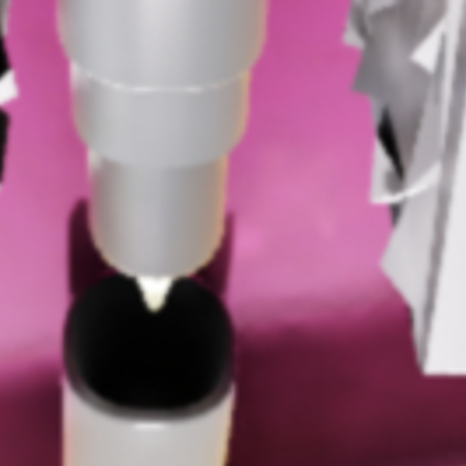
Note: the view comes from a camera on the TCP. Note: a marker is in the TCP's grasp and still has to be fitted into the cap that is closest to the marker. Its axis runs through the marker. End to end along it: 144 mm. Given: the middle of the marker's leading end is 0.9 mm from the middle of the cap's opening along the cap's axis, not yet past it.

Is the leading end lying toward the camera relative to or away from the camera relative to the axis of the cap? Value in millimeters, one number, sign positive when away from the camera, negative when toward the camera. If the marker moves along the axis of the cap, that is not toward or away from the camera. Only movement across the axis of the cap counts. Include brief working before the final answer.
Leading end at (154, 303), cap at (149, 337)
Gap along the axis ≈ 0.9 mm
Pushed straight in, it lands at (153, 311)
Its miss has a component of 26.5 px away from the camera
Scale that way ≈ 11.31 px/mm
Offset = 26.5 / 11.31 = 2.3 mm
So: 2.3
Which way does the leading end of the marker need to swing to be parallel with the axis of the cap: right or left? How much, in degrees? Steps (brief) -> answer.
Leading end at (154, 303)
30 mm back along its center line: (161, 11)
If it were straight, that would be at (171, 4)
The difference has a component of 9.6 px left
At about 14.33 px/mm, that's 9.6 / 14.33 = 0.7 mm
Its back end leans asin(0.7 / 30) = 1° that way, so its leading end points right
So: 1° left
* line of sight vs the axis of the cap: 38°
